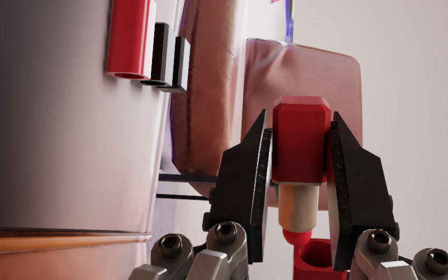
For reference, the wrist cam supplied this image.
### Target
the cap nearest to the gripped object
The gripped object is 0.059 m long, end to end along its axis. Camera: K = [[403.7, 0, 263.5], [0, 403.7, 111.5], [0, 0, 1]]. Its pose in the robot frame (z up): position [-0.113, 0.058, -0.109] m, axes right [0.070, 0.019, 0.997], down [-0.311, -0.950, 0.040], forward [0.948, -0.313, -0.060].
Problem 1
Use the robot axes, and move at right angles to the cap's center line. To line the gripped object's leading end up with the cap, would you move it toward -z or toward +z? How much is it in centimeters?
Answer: +z, 0.93 cm
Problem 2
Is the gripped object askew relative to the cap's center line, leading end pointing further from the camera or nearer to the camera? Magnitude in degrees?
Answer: nearer, 4.9°
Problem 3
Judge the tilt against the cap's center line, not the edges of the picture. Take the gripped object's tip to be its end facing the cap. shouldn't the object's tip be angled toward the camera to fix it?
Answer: no
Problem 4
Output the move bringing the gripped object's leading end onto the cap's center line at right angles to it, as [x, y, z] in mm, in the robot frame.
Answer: [-0.4, 0.0, 9.3]
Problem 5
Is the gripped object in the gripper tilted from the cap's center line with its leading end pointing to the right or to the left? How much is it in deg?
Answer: right, 1.0°
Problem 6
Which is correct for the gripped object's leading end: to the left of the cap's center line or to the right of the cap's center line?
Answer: left
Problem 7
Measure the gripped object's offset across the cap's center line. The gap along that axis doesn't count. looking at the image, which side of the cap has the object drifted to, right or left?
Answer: left
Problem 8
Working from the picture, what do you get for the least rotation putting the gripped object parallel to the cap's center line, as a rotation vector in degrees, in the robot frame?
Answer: [1, 0, 5]
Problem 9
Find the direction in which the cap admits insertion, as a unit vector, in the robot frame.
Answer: [0.00, -1.00, 0.00]
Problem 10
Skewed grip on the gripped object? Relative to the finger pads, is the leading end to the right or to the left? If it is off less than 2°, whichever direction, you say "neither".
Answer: neither
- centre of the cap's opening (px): (319, 253)
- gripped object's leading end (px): (296, 242)
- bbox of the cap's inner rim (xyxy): [299, 241, 340, 267]
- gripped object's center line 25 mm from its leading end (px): (298, 185)
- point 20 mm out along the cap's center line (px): (322, 210)
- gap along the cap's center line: 0.43 cm
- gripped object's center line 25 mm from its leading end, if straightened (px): (299, 188)
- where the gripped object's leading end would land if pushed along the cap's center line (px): (296, 251)
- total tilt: 5.0°
